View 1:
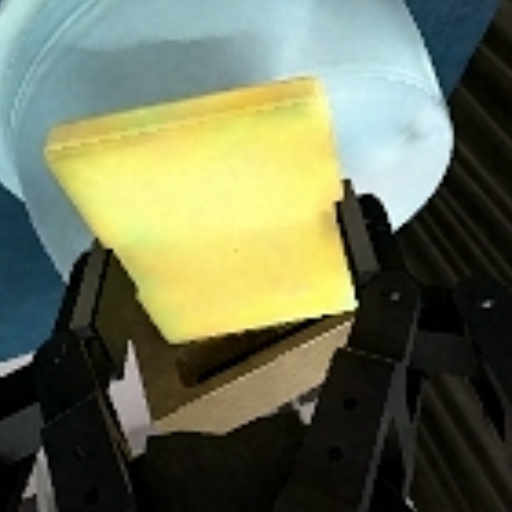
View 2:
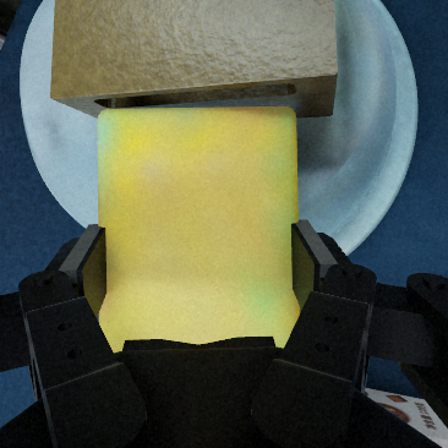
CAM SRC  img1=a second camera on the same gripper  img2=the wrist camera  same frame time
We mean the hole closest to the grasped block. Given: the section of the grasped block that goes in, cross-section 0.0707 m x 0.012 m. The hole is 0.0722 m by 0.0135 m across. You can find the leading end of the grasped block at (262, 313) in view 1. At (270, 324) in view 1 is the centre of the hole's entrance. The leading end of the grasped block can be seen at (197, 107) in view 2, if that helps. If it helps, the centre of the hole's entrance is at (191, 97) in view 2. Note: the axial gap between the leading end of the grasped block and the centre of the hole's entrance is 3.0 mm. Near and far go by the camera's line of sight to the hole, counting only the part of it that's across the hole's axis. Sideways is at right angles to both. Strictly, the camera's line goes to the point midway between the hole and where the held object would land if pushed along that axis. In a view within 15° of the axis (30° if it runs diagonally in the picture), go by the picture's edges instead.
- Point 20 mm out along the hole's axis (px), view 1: (261, 305)
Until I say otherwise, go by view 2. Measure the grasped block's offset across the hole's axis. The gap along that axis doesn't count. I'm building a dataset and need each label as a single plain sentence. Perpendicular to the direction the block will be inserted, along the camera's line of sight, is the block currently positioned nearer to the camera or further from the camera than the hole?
It is positioned further from the camera.
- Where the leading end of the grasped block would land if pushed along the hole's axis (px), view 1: (263, 316)
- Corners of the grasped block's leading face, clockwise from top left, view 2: (99, 106), (295, 105), (288, 108), (106, 110)
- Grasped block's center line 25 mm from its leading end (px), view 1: (248, 277)
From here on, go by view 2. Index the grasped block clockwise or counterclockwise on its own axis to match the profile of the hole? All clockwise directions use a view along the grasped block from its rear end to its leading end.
Counterclockwise
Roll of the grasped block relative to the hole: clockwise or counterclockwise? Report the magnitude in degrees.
16 deg clockwise
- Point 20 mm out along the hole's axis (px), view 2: (191, 153)
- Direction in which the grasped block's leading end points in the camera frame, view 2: [-0.01, -1.00, 0.01]
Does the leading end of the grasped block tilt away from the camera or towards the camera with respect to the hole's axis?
Towards
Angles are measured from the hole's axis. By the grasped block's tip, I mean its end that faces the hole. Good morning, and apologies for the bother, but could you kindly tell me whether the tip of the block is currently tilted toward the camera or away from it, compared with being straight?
Toward
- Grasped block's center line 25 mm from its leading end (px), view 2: (198, 177)
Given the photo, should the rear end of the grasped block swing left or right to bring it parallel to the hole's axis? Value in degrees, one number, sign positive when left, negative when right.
0
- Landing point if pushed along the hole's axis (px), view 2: (197, 99)
